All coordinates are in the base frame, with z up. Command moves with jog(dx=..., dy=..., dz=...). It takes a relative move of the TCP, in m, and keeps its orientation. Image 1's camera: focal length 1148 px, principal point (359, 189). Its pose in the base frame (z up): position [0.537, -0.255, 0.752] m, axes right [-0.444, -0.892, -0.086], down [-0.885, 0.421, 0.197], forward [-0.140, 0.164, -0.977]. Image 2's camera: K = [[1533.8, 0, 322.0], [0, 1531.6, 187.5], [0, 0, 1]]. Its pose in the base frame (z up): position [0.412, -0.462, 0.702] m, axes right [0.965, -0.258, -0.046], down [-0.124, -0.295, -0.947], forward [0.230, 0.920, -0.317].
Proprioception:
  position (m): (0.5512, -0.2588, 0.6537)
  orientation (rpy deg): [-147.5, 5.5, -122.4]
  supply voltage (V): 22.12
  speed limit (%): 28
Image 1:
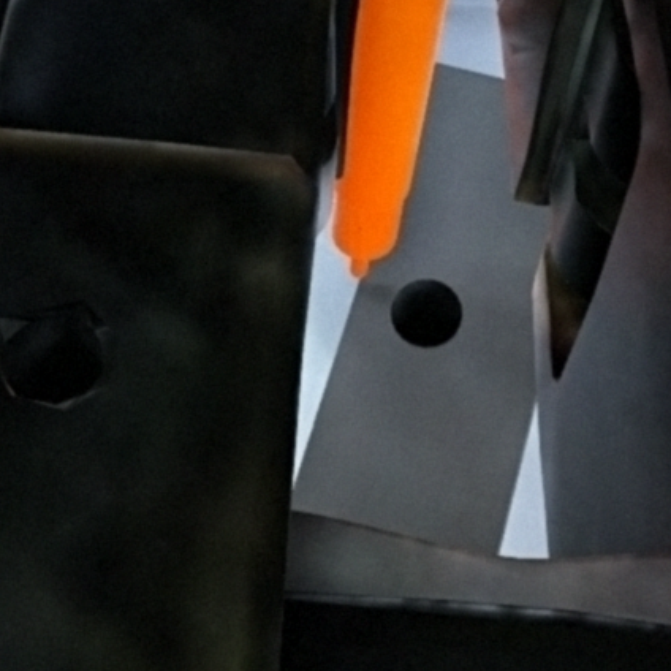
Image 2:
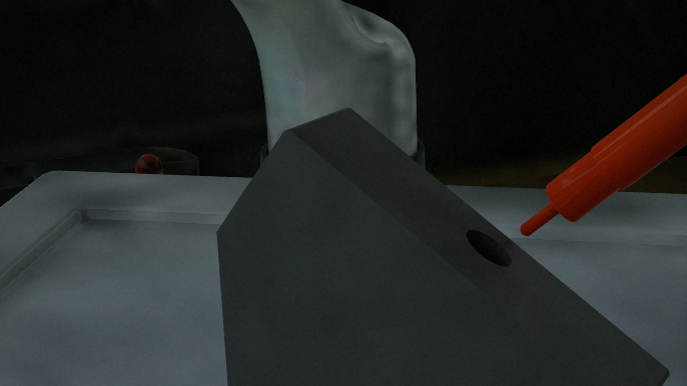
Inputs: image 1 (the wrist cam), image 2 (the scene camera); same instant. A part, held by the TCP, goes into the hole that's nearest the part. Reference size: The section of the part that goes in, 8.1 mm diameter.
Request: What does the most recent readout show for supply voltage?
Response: 22.12 V
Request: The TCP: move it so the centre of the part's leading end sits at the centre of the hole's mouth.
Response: jog(dx=-0.0084, dy=-0.0059, dz=0.0005)
